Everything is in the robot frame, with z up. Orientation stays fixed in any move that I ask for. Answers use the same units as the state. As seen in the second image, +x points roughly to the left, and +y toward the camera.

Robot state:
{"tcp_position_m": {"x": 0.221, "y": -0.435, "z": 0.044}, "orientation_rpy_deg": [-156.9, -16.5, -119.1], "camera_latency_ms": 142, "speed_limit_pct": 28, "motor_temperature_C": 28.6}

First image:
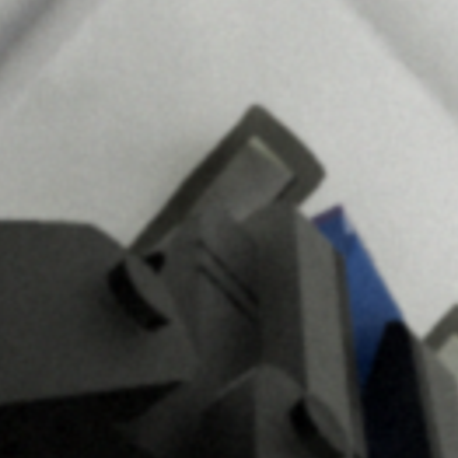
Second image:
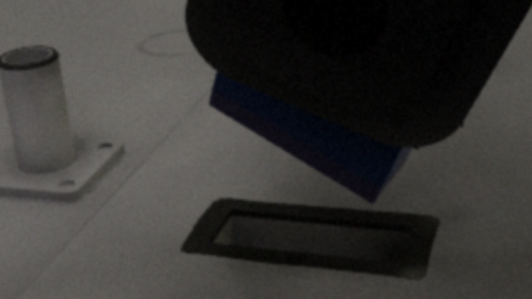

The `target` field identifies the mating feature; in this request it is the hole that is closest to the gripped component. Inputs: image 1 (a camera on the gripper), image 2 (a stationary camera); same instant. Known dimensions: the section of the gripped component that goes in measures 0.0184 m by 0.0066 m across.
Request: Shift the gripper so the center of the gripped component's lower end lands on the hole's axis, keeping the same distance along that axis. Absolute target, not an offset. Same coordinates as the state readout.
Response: {"x": 0.221, "y": -0.435, "z": 0.044}
